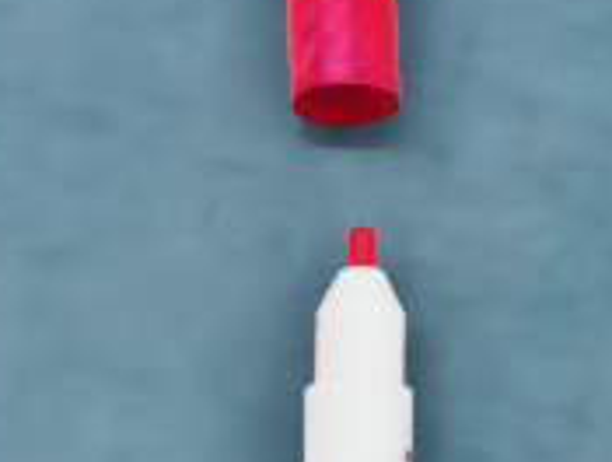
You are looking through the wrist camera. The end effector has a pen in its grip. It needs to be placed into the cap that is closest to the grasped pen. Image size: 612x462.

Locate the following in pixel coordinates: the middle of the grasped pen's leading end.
[362, 226]
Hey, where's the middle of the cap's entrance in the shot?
[346, 106]
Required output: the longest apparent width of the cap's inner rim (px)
95
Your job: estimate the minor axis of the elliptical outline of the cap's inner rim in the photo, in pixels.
37
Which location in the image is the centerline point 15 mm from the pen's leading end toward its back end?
[360, 327]
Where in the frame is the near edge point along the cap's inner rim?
[344, 86]
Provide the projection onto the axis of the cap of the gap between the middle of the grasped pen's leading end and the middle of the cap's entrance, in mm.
19.2
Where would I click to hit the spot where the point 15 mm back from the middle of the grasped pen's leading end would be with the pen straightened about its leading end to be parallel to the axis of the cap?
[366, 327]
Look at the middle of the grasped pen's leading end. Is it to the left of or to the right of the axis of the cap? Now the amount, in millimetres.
1.6 mm right
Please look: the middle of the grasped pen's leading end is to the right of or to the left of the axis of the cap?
Right
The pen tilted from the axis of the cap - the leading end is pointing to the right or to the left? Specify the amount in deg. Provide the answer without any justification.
3° right
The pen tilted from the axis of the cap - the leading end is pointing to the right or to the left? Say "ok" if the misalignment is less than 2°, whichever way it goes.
Right
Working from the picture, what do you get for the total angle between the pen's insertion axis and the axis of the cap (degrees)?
4
